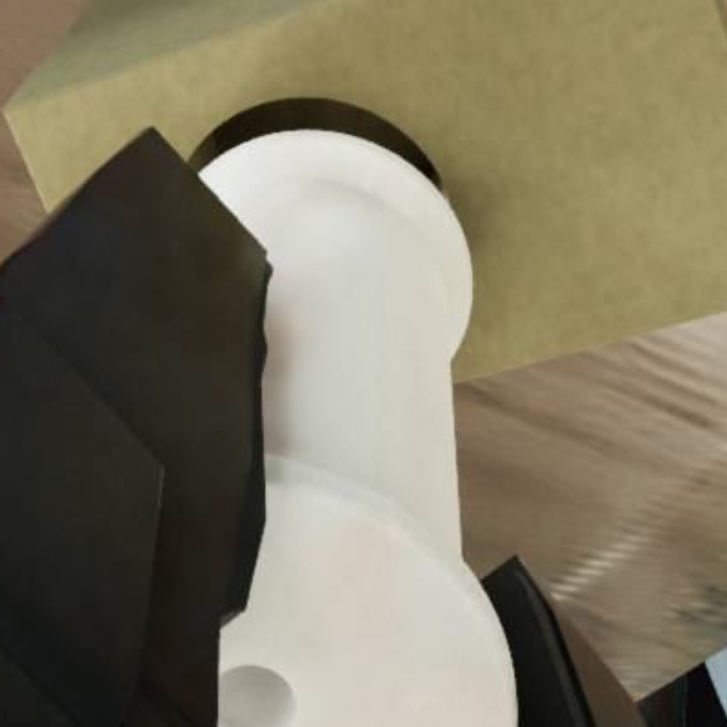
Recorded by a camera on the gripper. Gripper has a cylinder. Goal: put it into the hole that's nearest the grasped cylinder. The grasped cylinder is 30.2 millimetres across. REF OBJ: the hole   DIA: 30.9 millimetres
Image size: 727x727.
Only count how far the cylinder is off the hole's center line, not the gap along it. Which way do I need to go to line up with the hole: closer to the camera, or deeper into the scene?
Deeper into the scene.

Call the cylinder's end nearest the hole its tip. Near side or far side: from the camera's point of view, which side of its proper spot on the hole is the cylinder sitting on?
Near side

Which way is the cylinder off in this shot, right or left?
It's off to the right.

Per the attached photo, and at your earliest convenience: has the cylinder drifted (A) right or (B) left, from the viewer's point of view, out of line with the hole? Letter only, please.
A

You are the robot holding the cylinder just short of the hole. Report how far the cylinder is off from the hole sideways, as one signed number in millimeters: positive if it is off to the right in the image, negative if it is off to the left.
+1.1 mm
